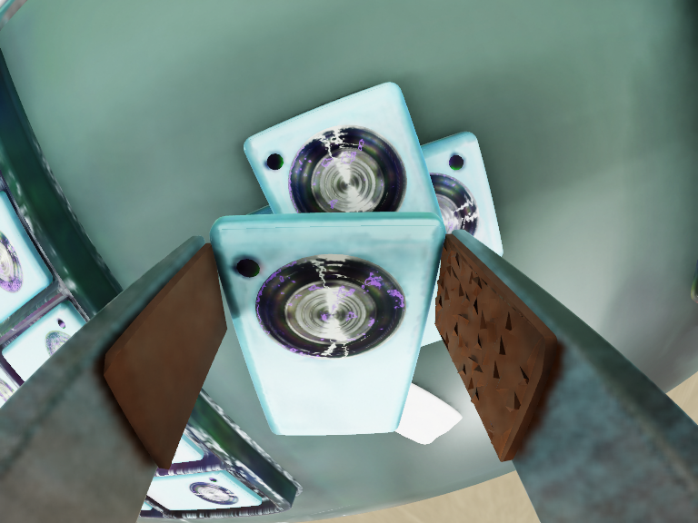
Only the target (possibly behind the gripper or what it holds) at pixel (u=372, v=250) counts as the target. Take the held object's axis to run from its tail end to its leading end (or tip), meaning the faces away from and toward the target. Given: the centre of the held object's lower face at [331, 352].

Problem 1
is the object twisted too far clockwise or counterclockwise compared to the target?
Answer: clockwise

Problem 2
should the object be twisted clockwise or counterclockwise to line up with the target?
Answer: counterclockwise

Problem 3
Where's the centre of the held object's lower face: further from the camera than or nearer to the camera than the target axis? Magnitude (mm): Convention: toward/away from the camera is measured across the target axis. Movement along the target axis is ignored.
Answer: Further, 23.5 mm

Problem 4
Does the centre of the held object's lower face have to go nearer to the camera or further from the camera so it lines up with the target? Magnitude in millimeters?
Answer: Nearer, 23.5 mm

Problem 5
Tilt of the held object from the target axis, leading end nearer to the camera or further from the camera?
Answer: Nearer

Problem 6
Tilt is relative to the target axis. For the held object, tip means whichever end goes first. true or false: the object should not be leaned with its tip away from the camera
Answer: false

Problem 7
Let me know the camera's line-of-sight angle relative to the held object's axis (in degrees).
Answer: 53°

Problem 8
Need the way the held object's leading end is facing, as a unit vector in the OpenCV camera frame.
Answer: [-0.05, -0.62, 0.79]

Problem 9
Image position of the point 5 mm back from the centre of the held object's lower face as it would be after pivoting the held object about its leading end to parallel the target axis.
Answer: [331, 362]

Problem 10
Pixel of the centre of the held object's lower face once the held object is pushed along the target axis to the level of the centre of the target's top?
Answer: [332, 307]
